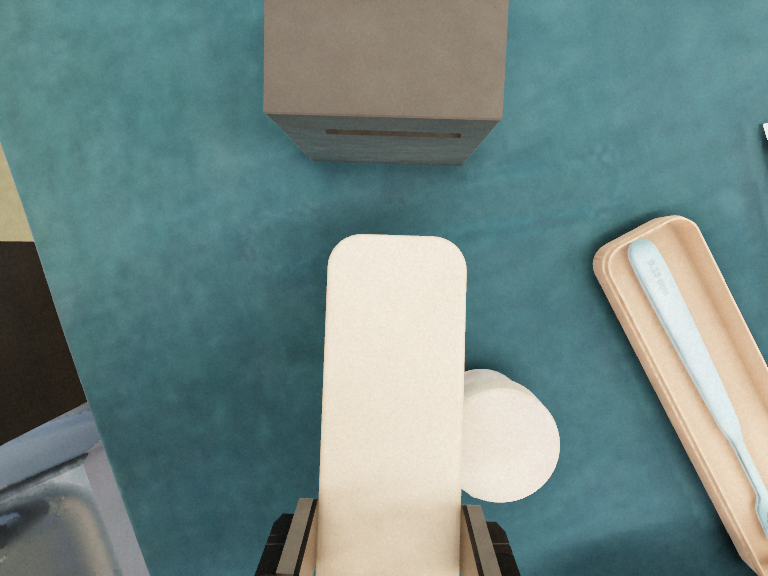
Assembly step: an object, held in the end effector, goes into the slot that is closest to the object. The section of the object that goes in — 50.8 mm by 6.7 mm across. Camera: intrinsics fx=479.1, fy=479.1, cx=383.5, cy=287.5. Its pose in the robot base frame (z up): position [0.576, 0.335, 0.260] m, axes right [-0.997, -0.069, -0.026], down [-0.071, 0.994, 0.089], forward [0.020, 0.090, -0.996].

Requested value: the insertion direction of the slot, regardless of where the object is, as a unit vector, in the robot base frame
[0.04, -1.00, 0.00]
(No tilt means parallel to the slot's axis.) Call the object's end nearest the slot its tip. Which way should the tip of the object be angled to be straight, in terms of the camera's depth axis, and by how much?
Toward the camera, 8°
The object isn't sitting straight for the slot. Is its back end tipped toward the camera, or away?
Toward
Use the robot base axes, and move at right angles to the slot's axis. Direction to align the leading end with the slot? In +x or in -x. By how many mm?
+x, 3.3 mm
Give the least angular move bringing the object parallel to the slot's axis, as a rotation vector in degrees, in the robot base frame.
[-8, 0, 0]
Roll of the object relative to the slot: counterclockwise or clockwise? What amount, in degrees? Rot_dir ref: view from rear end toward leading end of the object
Clockwise, 1°
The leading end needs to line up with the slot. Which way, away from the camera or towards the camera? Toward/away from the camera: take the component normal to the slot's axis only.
Away
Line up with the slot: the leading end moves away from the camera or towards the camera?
Away
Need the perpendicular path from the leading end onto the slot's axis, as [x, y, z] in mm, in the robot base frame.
[3.3, 0.1, -12.2]
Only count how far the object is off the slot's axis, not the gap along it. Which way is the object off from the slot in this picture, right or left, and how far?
Right, 3.2 mm
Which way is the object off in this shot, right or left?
It's off to the right.
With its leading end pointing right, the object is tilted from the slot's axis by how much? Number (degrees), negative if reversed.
0
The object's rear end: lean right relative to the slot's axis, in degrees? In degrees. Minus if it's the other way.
0
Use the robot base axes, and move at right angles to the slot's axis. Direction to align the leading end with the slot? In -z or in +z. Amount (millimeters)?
-z, 12.2 mm
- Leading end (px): (398,235)
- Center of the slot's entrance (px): (393,133)
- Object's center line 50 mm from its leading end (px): (393,372)
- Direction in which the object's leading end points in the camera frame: [0.03, -1.00, 0.05]
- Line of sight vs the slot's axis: 77°
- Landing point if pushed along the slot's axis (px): (402,126)
